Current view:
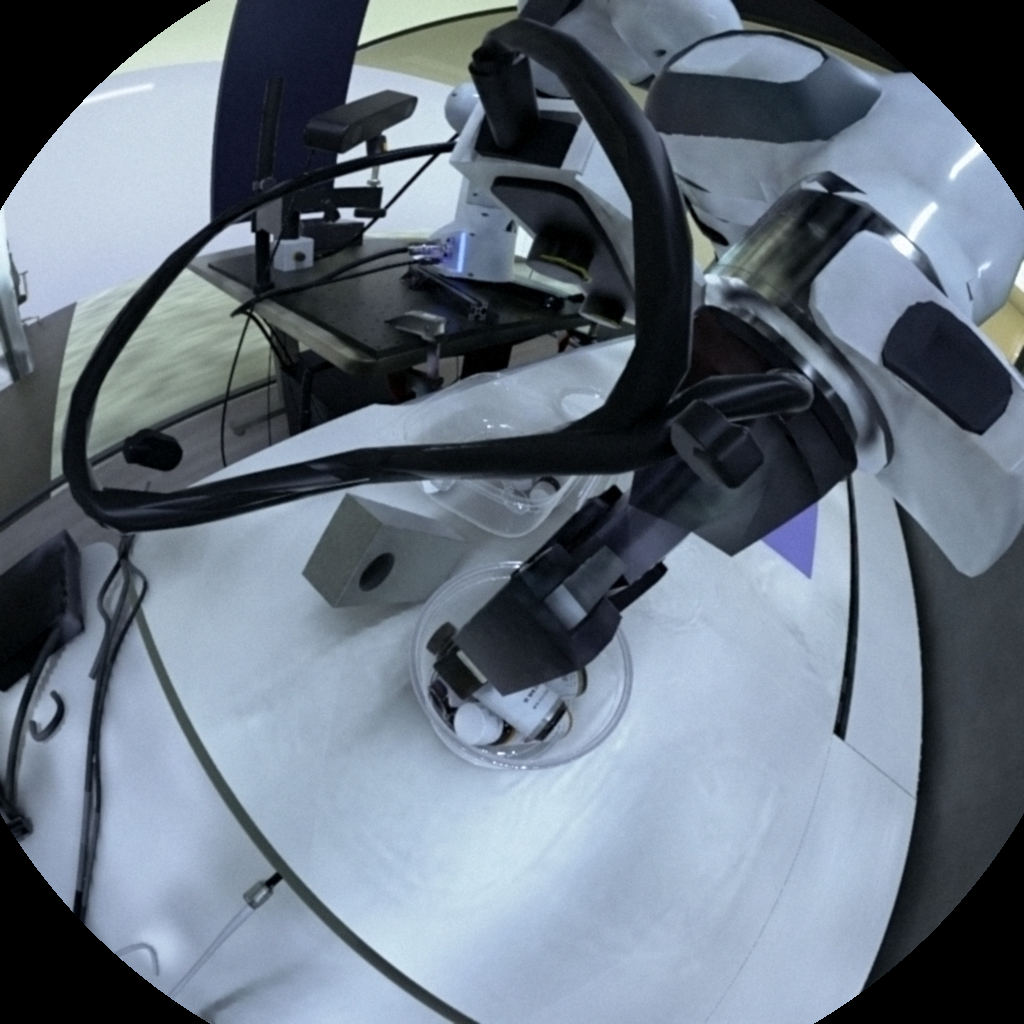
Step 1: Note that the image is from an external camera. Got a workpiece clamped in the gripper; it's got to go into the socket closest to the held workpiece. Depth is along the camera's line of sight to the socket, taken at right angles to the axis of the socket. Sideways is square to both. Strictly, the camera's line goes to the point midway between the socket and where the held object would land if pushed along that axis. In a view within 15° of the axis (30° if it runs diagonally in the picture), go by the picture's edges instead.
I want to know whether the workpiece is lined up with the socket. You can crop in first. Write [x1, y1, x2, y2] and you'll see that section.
[290, 460, 610, 780]
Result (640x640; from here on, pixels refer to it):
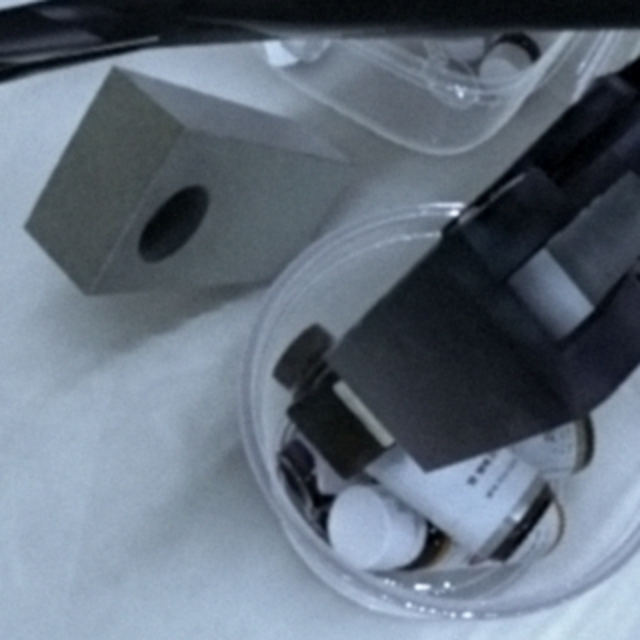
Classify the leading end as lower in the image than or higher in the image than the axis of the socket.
lower
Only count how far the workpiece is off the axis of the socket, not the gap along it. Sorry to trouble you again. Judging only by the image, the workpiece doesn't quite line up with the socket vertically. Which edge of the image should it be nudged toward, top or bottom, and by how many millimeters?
Top, 3.9 mm
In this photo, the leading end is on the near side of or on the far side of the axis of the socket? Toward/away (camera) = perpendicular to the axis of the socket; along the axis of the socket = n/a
far side
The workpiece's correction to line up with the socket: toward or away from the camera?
Toward
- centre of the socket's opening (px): (174, 224)
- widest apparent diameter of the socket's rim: 96 px
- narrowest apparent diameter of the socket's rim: 44 px
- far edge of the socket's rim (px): (189, 239)
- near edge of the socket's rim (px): (157, 208)
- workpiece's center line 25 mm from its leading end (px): (376, 415)
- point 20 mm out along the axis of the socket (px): (228, 272)
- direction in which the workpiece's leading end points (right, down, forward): [-0.79, -0.53, 0.30]
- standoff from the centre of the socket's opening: 44.8 mm
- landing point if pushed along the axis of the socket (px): (172, 242)
